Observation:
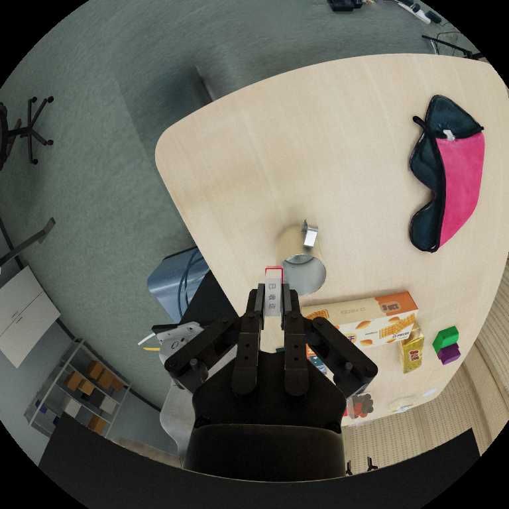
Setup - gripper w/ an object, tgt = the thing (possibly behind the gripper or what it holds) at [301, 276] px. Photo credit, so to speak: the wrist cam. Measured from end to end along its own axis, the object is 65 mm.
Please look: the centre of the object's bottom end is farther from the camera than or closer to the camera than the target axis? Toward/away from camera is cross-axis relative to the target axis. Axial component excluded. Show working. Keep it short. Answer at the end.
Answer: Leading end at [274, 282], target at [301, 276]
Gap along the axis ≈ 21.2 mm
Pushed straight in, it lands at [275, 271]
Its miss has a component of 5.1 px closer to the camera
Scale that way ≈ 0.68 px/mm
Offset = 5.1 / 0.68 = 7.5 mm
So: closer
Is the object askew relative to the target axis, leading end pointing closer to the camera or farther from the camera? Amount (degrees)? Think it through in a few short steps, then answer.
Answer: Leading end at [274, 282]
50 mm back along its center line: [273, 293]
If it were straight, that would be at [271, 315]
The difference has a component of 17.9 px closer to the camera
At about 0.81 px/mm, that's 17.9 / 0.81 = 22.1 mm
Its back end leans asin(22.1 / 50) = 26° that way, so its leading end points farther from the camera
So: farther, 26 deg
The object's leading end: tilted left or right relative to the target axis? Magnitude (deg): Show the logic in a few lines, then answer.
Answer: Leading end at [274, 282]
50 mm back along its center line: [273, 293]
If it were straight, that would be at [271, 315]
The difference has a component of 2.5 px right
At about 1.11 px/mm, that's 2.5 / 1.11 = 2.3 mm
Its back end leans asin(2.3 / 50) = 3° that way, so its leading end points left
So: left, 3 deg
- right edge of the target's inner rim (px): [325, 276]
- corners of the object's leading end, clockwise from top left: [266, 265], [282, 265], [282, 299], [266, 299]
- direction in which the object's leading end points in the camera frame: [0.12, -0.06, 0.99]
